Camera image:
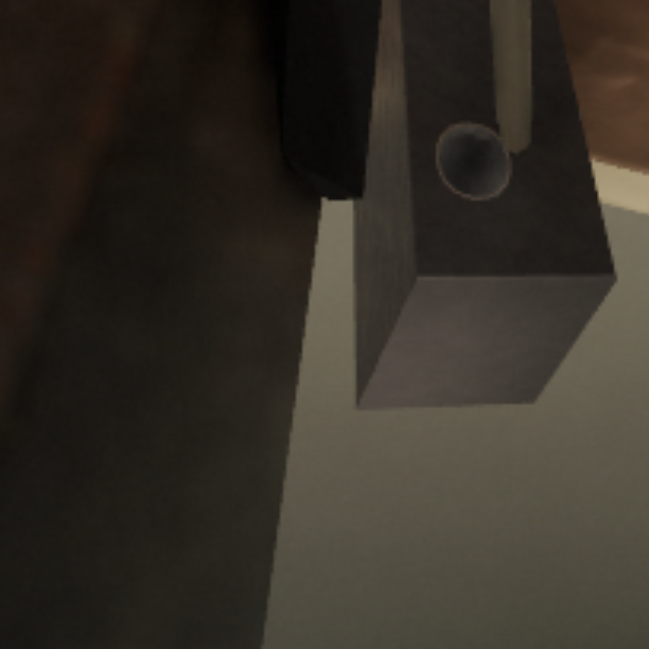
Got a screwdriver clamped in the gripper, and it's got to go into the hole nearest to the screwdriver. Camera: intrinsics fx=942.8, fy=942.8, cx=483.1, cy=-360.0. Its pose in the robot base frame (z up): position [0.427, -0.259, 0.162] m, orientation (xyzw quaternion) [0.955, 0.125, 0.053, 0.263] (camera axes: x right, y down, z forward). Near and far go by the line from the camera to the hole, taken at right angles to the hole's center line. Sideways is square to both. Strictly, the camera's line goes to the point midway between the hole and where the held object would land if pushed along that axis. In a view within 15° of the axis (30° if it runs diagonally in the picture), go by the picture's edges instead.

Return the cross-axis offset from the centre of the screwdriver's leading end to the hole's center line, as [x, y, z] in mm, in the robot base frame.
[-5.1, 0.0, -0.2]

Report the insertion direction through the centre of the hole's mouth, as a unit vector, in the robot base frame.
[0.00, -1.00, 0.00]

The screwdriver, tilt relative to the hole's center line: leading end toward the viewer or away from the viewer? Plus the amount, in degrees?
Away, 9 degrees

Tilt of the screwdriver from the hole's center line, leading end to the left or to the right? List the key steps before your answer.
Leading end at (515, 149)
30 mm back along its center line: (510, 14)
If it were straight, that would be at (582, 15)
The difference has a component of 65.7 px to the left
At about 8.15 px/mm, that's 65.7 / 8.15 = 8.1 mm
Its back end leans asin(8.1 / 30) = 16° that way, so its leading end points to the right
So: Right

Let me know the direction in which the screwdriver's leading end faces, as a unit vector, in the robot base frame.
[0.31, -0.95, -0.01]

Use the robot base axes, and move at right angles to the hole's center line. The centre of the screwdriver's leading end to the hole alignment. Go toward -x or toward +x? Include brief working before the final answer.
Move to the right ≈ -4.7 mm, along [0.89, 0.00, 0.45]
Move away from the viewer ≈ -2.1 mm, along [0.45, 0.00, -0.89]
x: -4.7 × 0.89 + -2.1 × 0.45 = -5.1 mm
So: -x

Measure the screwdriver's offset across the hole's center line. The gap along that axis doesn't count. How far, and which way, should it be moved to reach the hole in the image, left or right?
4.7 mm left

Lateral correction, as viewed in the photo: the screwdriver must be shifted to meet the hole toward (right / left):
Left

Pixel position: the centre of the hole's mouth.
(473, 159)

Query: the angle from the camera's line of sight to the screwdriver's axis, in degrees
30 degrees

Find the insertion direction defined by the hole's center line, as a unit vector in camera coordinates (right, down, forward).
[-0.27, 0.83, 0.49]

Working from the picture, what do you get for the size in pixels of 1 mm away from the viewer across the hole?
6.4

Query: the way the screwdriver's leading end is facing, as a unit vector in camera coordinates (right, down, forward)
[0.04, 0.85, 0.52]

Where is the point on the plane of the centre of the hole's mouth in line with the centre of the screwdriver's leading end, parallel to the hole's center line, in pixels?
(507, 165)
